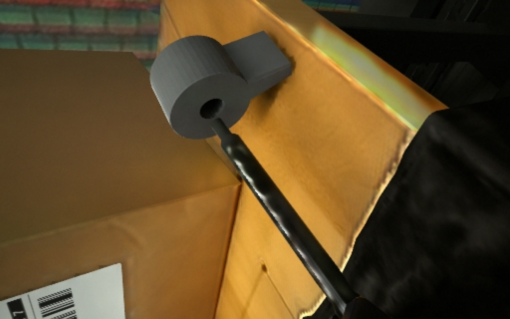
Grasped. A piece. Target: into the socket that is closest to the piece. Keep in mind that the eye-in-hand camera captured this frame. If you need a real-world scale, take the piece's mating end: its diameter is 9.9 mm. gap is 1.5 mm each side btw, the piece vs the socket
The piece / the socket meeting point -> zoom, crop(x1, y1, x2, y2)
crop(150, 80, 260, 190)
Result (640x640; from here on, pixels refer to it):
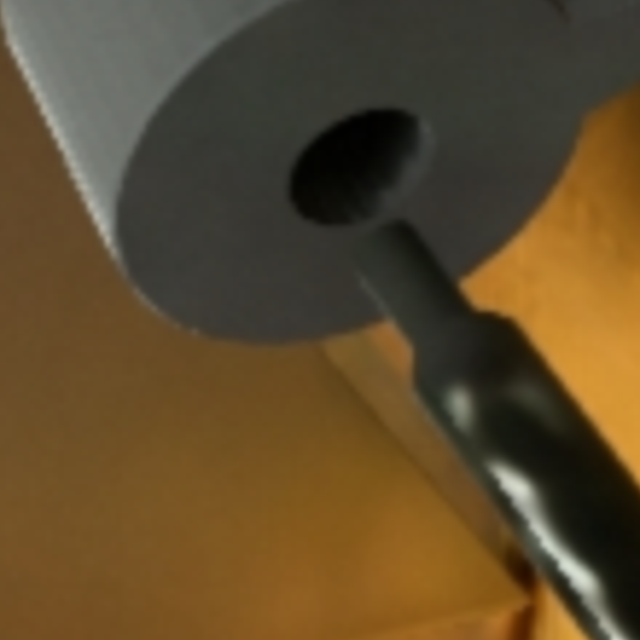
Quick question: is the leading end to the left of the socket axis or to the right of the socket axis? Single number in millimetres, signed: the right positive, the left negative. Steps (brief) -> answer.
Leading end at (384, 248), socket at (361, 168)
Gap along the axis ≈ 8.2 mm
Pushed straight in, it lands at (344, 180)
Its miss has a component of 20.6 px to the left
Scale that way ≈ 12.09 px/mm
Offset = 20.6 / 12.09 = 1.7 mm
So: -1.7
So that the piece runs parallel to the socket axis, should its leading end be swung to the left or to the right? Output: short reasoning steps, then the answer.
Leading end at (384, 248)
30 mm back along its center line: (581, 518)
If it were straight, that would be at (546, 527)
The difference has a component of 34.8 px to the right
At about 13.48 px/mm, that's 34.8 / 13.48 = 2.6 mm
Its rear end leans asin(2.6 / 30) = 5° that way, so its leading end points to the left
So: Right
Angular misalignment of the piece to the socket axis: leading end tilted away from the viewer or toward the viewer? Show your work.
Leading end at (384, 248)
30 mm back along its center line: (581, 518)
If it were straight, that would be at (546, 527)
The difference has a component of 11.9 px away from the viewer
At about 6.46 px/mm, that's 11.9 / 6.46 = 1.8 mm
Its rear end leans asin(1.8 / 30) = 3° that way, so its leading end points toward the viewer
So: Toward
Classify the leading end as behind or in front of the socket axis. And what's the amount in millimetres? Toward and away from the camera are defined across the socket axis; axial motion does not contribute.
Behind, 0.2 mm
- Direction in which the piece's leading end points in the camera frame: [-0.54, -0.72, 0.43]
